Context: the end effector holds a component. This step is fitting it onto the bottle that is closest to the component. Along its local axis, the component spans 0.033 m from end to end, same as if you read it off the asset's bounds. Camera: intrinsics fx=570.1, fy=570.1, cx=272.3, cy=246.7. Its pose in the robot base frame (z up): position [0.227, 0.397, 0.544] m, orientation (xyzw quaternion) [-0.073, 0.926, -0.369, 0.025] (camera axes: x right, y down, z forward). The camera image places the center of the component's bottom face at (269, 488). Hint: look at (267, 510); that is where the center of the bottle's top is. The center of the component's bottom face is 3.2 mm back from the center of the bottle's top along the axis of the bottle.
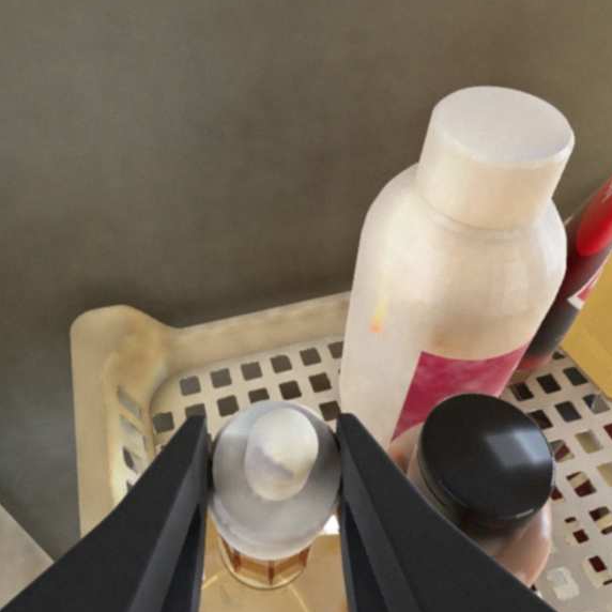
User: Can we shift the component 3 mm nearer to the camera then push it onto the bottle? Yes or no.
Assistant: No. Tilt the component's rear end 11° further from the camera, pivoting on its bottom. Then make that move, and push it straight on.
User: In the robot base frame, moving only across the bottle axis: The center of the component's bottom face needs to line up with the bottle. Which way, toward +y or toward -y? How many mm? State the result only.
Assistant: +y, 3 mm
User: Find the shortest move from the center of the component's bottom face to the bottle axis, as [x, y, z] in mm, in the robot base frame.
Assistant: [0.0, 3.1, 0.0]
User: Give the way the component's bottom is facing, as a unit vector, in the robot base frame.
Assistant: [0.03, -0.18, -0.98]
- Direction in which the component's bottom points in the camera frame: [-0.01, 0.54, 0.84]
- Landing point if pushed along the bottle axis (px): (269, 494)
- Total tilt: 11°
